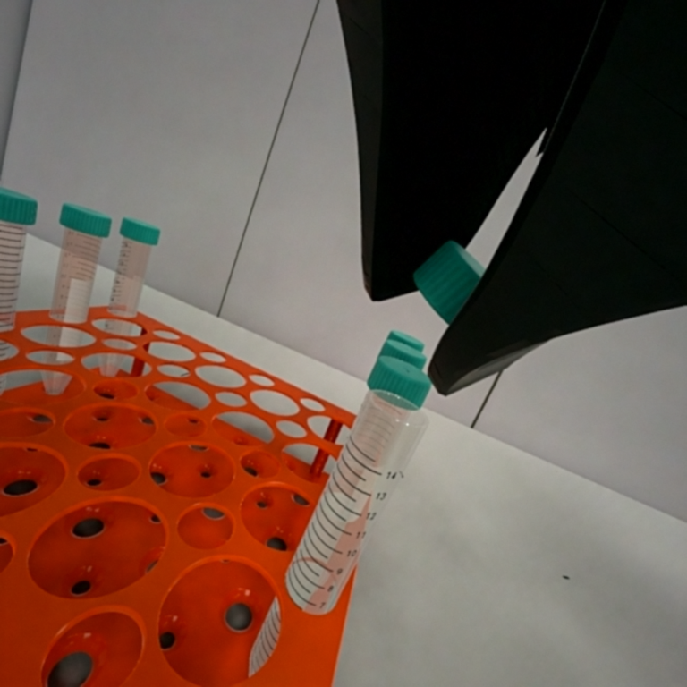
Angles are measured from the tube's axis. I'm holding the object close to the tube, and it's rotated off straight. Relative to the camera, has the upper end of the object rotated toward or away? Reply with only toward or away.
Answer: toward
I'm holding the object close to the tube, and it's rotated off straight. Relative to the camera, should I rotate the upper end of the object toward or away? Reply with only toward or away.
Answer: away
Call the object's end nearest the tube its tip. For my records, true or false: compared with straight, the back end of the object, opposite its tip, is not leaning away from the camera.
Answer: True
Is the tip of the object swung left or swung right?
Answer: It's swung left.
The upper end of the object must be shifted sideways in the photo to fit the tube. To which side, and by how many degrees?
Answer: Left, 24°
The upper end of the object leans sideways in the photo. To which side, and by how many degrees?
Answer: Right, 24°
